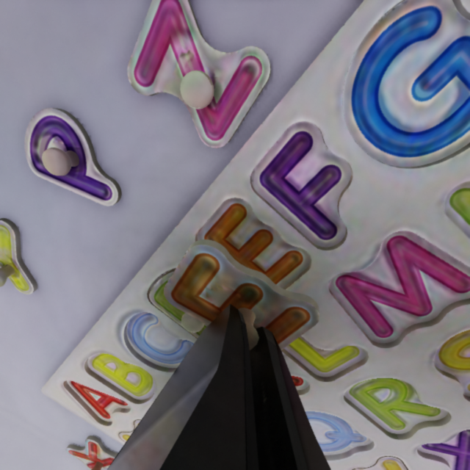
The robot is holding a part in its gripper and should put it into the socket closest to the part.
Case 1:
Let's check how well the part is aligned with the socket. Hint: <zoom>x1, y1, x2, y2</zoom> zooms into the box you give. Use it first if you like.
<zoom>90, 170, 380, 460</zoom>
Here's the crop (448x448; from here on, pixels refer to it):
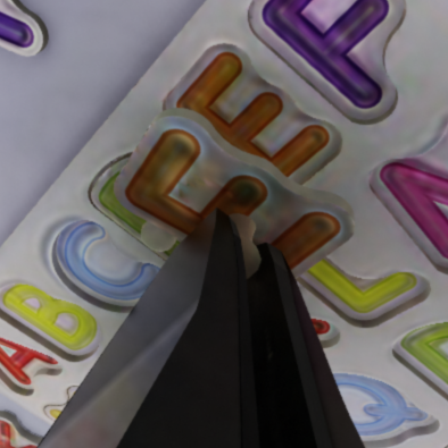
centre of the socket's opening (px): x=249, y=127
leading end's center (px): x=231, y=199
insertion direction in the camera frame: [0.18, -0.42, 0.89]
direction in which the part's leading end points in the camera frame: [0.20, -0.53, 0.82]
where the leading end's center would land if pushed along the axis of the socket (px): x=249, y=128
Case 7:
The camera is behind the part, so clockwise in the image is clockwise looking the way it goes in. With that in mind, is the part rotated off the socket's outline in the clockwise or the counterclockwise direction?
It's rotated off in the counterclockwise direction.
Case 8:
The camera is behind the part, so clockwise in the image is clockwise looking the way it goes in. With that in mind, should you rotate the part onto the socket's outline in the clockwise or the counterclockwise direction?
Rotate it in the clockwise direction.
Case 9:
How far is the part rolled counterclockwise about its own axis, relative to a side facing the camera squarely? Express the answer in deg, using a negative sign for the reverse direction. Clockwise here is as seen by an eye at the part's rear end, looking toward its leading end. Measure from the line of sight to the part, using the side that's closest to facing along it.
-21
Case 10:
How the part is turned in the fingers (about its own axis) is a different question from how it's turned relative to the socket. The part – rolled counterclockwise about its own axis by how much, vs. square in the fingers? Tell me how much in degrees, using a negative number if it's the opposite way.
+12
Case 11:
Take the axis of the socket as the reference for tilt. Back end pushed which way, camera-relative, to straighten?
Toward the camera.
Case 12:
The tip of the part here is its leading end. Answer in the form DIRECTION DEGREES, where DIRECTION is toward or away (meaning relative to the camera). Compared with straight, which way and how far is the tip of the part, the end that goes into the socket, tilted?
toward 8
